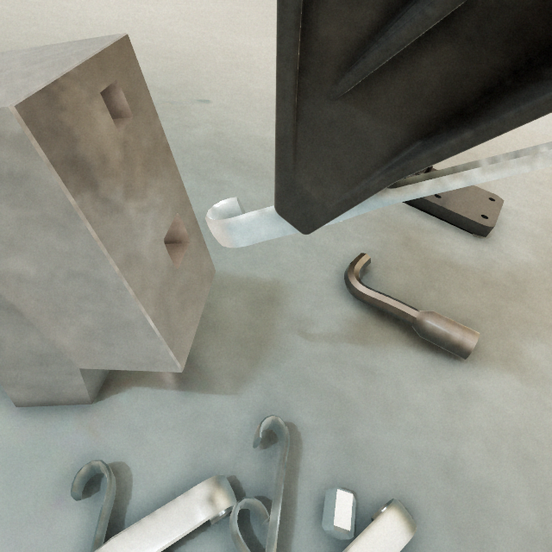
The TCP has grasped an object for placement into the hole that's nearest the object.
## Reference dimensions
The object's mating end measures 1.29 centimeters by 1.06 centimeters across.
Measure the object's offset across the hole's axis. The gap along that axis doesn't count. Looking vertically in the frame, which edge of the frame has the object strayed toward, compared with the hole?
The top edge
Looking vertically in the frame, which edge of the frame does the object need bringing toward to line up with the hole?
The bottom edge
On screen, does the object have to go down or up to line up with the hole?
Down
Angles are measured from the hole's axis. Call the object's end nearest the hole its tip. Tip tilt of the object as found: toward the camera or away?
As found, the tip is tilted 3° away from the camera.
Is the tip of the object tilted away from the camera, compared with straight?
Yes
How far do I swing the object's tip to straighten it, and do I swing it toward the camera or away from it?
3°, toward the camera
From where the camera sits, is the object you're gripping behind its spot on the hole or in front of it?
In front
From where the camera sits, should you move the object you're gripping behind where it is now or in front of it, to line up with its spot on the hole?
Behind
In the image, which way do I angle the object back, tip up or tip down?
Tip up
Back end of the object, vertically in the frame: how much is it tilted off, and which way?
11°, up
